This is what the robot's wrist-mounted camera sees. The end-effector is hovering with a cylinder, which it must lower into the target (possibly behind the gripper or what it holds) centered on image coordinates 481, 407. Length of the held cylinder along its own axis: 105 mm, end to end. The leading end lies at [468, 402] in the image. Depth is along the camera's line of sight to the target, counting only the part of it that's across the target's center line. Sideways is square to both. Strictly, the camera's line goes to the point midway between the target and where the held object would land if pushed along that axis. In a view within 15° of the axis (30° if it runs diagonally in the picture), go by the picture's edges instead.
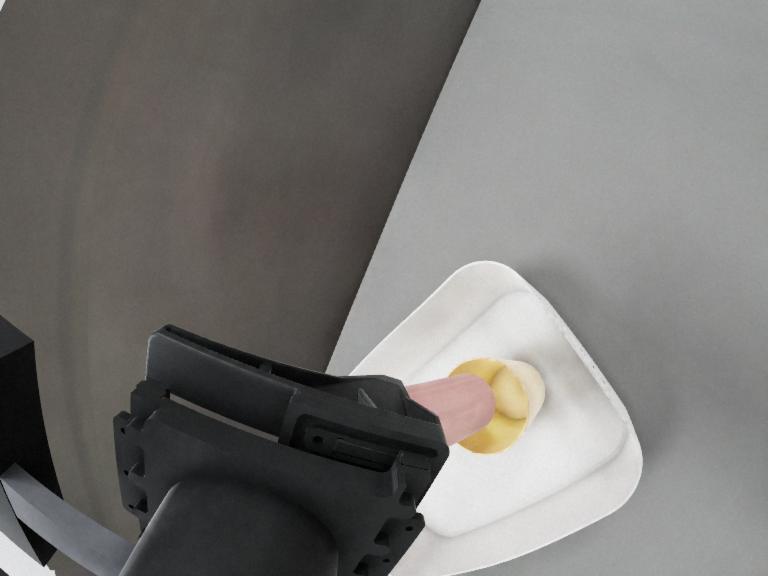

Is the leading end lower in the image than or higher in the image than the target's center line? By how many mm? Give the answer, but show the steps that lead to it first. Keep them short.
Leading end at [468, 402], target at [481, 407]
Gap along the axis ≈ 10.6 mm
Pushed straight in, it lands at [474, 400]
Its miss has a component of 9.0 px up in the image
Scale that way ≈ 1.3 px/mm
Offset = 9.0 / 1.3 = 6.9 mm
So: 6.9 mm higher

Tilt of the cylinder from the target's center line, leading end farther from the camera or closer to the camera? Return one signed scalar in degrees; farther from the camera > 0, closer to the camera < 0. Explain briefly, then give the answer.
Leading end at [468, 402]
30 mm back along its center line: [447, 410]
If it were straight, that would be at [446, 410]
The difference has a component of 0.4 px closer to the camera
At about 1.27 px/mm, that's 0.4 / 1.27 = 0.3 mm
Its tail end leans asin(0.3 / 30) = 1° that way, so its leading end points farther from the camera
So: 1
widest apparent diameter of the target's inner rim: 95 px
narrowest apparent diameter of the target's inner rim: 85 px
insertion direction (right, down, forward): [0.67, 0.09, 0.74]
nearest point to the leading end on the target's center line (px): [474, 410]
